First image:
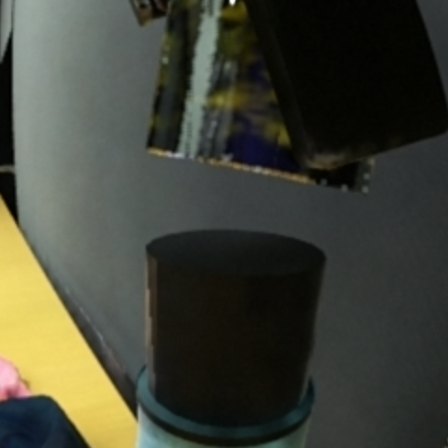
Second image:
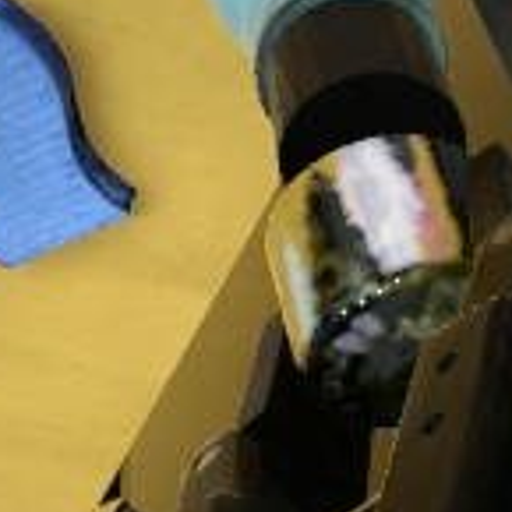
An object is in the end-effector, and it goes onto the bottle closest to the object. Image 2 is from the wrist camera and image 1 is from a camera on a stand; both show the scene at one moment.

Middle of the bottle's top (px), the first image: x=235, y=246
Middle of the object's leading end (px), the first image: x=256, y=171
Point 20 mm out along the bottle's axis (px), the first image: x=238, y=137
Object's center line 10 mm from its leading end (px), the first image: x=266, y=115
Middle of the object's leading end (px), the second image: x=379, y=223
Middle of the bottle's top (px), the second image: x=373, y=156
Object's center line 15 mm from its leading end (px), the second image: x=403, y=288
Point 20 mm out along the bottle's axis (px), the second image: x=391, y=224
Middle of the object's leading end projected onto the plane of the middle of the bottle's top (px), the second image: x=367, y=176
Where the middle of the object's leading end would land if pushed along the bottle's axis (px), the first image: x=253, y=251
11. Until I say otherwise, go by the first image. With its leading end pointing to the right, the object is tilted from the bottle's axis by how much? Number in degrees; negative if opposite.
-9
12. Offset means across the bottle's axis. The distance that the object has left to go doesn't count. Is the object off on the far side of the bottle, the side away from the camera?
No
